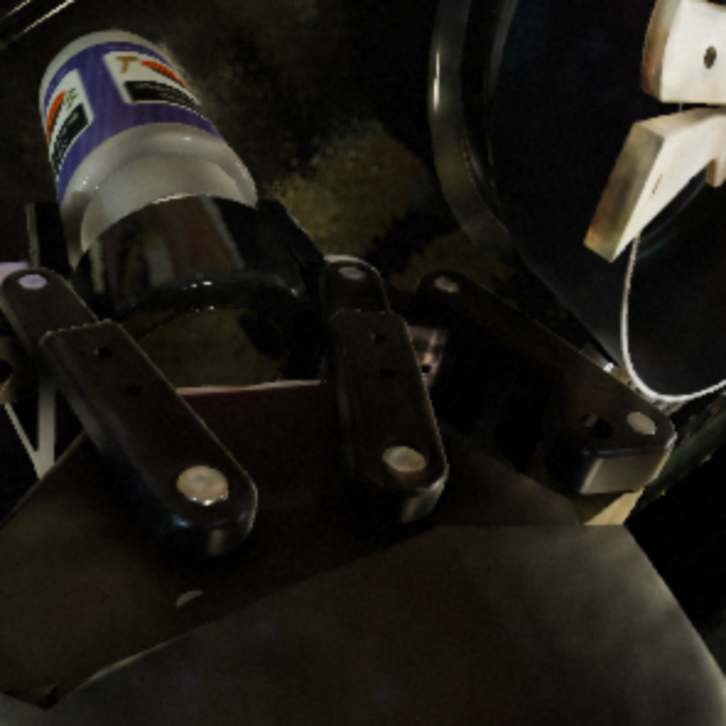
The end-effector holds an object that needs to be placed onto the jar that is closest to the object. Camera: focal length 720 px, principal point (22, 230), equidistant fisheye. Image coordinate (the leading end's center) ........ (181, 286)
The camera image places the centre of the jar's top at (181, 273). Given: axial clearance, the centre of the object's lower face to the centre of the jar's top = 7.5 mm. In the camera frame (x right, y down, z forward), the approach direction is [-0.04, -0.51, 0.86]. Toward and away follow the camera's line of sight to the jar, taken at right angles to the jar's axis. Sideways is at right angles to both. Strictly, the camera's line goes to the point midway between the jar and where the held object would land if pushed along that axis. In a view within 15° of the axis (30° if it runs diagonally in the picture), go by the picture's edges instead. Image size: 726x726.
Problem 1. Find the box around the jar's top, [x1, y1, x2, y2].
[90, 192, 268, 345]

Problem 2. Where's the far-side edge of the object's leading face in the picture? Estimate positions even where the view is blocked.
(207, 352)

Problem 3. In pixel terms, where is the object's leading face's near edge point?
(148, 204)

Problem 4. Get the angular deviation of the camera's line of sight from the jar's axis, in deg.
37 deg

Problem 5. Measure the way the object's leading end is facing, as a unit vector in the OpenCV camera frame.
[-0.03, -0.62, 0.78]

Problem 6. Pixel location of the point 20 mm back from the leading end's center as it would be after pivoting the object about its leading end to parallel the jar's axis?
(205, 351)

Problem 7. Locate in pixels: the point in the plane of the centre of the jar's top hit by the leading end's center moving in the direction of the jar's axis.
(173, 265)

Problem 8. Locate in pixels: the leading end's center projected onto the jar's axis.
(189, 294)

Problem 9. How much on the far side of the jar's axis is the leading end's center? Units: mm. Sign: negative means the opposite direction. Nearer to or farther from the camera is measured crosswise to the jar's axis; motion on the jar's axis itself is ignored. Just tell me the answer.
-3

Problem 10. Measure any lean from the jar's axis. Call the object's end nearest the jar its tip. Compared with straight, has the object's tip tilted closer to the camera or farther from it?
Closer to the camera.

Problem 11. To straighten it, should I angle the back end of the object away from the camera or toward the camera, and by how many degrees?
Toward the camera, 7 degrees

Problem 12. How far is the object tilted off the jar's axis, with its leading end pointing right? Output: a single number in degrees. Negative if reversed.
3

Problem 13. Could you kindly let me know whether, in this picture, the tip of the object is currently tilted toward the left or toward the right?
The tip is tilted toward the right.

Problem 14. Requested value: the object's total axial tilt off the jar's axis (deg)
8 deg
